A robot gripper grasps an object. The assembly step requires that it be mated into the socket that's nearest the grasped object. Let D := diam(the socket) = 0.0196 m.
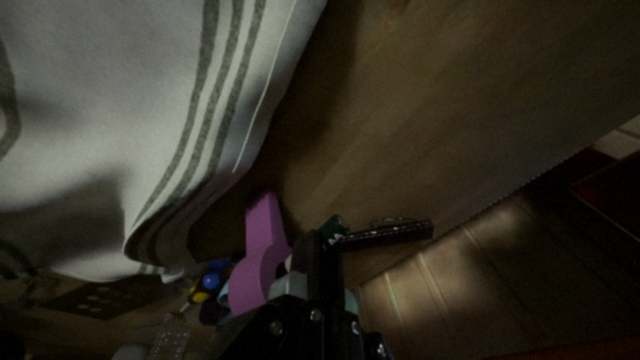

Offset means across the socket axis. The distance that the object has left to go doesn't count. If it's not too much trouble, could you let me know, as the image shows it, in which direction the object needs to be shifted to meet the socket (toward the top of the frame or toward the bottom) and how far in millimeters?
Toward the bottom of the frame, 3.6 mm

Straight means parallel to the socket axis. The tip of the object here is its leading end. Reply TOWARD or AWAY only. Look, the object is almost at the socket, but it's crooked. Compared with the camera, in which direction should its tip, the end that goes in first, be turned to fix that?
TOWARD

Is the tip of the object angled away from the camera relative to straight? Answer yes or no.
yes

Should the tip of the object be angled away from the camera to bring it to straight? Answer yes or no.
no

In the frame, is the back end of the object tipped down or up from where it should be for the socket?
up

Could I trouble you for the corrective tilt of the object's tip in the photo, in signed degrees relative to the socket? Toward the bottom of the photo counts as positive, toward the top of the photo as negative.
-14.8°
